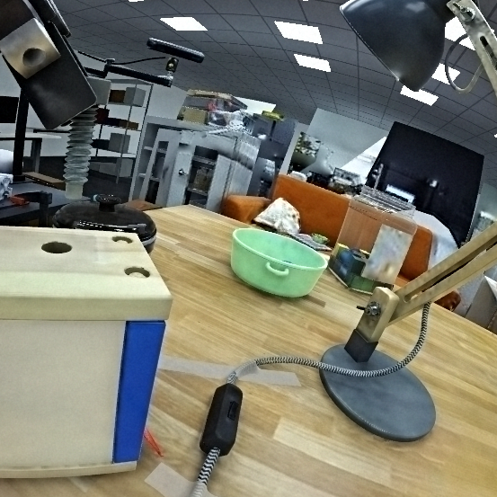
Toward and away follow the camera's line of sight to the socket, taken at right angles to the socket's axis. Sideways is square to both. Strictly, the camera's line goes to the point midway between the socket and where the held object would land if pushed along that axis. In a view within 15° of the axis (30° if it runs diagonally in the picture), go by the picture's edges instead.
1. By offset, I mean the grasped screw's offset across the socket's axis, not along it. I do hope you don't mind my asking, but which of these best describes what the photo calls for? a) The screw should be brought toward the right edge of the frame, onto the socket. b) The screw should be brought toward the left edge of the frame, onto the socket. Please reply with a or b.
b
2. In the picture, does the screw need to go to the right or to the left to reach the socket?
It needs to go to the left.
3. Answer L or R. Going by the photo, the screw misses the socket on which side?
R
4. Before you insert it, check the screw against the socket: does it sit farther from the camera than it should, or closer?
Farther
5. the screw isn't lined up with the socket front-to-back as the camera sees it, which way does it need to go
forward, toward the camera
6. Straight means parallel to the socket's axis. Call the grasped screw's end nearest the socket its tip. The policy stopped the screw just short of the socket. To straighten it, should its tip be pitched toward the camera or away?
Its tip should be pitched toward the camera.
